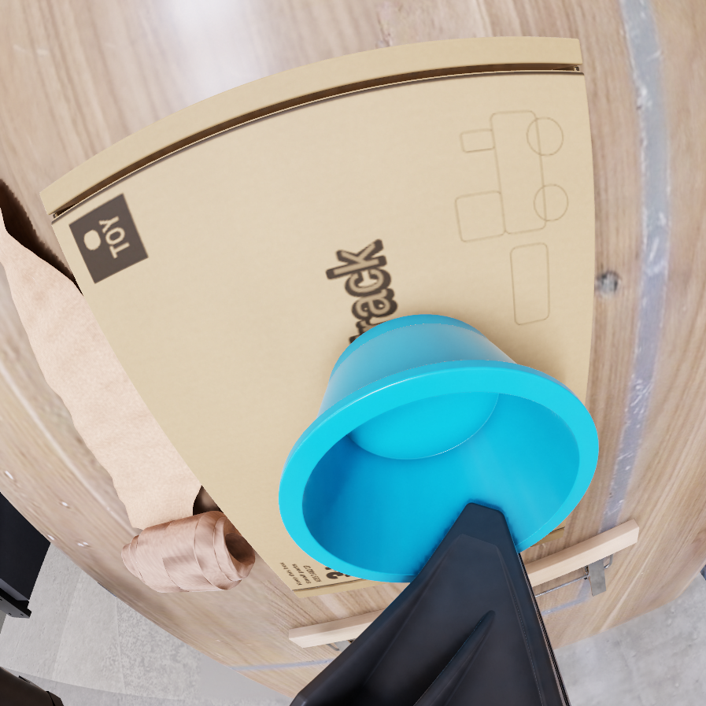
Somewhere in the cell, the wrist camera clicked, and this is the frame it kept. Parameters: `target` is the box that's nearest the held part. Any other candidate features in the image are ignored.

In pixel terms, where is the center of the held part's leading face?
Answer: (417, 395)
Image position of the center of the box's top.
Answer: (383, 426)
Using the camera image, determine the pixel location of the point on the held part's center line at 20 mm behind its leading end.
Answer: (429, 440)
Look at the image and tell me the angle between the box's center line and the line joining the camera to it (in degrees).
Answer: 41
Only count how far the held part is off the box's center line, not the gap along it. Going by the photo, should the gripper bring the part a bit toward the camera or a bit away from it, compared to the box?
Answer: A bit away from the camera, 10.6 mm.
